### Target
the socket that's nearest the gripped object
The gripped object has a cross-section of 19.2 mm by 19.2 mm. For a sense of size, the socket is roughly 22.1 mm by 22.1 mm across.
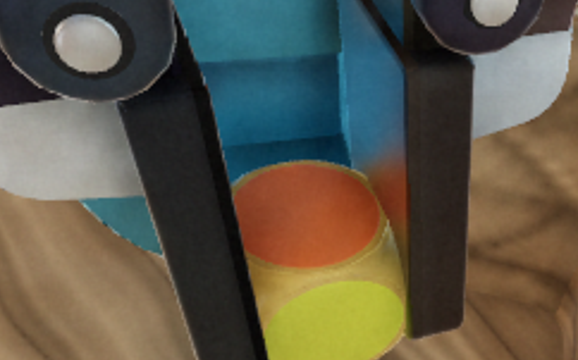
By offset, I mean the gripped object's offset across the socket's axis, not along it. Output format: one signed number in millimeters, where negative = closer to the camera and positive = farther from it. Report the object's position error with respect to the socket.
-1.1
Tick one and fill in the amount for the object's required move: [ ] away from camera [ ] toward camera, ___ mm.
Away from camera, 1.1 mm
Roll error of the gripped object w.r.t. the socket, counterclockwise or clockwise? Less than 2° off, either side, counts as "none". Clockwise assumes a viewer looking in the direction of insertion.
none
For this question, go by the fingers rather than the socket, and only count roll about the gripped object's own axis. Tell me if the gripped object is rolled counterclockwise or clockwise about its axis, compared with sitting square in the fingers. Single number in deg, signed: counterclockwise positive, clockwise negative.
0
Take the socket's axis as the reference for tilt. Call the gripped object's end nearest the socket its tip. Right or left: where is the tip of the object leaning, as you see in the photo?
left
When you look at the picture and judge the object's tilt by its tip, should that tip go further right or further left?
The tip should go further right.
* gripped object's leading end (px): [289, 217]
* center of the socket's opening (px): [279, 128]
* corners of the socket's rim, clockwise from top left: [179, 64], [356, 51], [359, 181], [207, 199]
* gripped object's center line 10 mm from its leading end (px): [312, 274]
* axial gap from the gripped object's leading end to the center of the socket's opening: 18.9 mm
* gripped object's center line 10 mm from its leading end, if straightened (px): [307, 273]
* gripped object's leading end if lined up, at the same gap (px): [309, 219]
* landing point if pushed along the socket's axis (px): [260, 125]
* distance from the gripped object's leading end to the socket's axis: 2.5 mm
